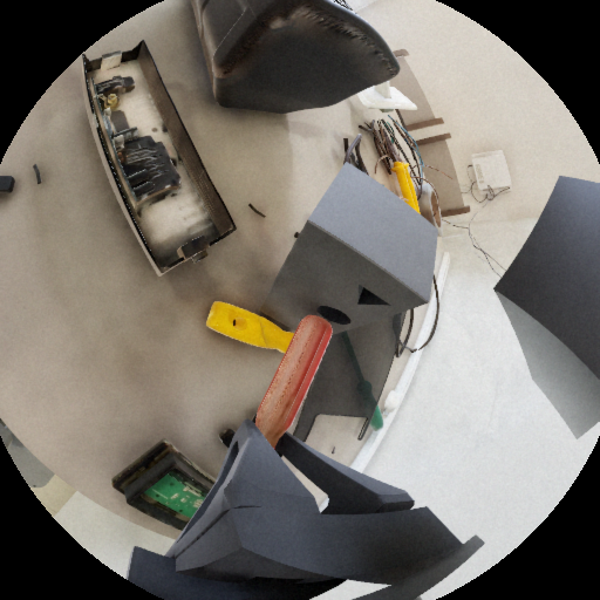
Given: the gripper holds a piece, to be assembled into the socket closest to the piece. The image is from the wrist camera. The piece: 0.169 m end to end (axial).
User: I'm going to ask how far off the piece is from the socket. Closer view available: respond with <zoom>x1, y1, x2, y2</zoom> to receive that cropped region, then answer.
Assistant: <zoom>230, 270, 410, 450</zoom>
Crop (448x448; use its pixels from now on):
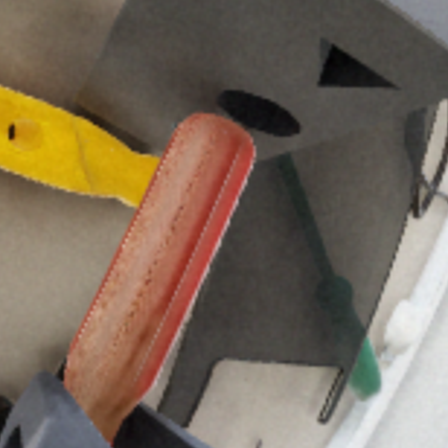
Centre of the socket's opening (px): (258, 114)
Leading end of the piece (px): (225, 121)
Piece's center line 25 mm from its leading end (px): (177, 226)
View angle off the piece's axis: 70.3°
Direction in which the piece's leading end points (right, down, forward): [0.41, -0.83, 0.37]
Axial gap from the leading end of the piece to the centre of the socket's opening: 3.7 mm
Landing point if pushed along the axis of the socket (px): (231, 107)
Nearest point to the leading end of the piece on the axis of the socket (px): (251, 129)
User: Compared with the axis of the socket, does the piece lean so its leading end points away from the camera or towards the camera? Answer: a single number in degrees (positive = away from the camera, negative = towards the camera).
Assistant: 0.0
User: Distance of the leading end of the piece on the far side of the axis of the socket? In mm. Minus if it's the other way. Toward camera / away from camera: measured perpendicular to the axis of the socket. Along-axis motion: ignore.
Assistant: 2.5
